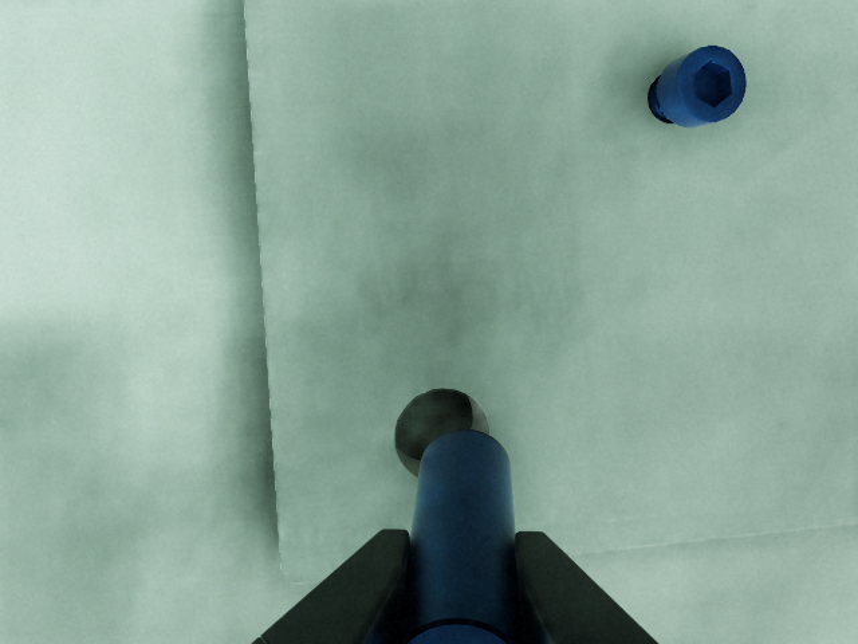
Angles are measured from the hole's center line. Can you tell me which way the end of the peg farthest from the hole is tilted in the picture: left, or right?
Left
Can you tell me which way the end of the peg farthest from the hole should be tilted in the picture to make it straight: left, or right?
Right
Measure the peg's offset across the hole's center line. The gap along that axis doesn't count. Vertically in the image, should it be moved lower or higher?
Higher
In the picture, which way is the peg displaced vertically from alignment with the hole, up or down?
Down
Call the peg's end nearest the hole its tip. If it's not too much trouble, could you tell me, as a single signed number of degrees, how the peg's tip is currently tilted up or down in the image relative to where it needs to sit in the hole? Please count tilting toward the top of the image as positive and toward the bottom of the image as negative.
+13°
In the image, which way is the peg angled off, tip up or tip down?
Tip up
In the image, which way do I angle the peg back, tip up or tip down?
Tip down
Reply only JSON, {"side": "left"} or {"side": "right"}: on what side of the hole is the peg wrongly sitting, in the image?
{"side": "right"}
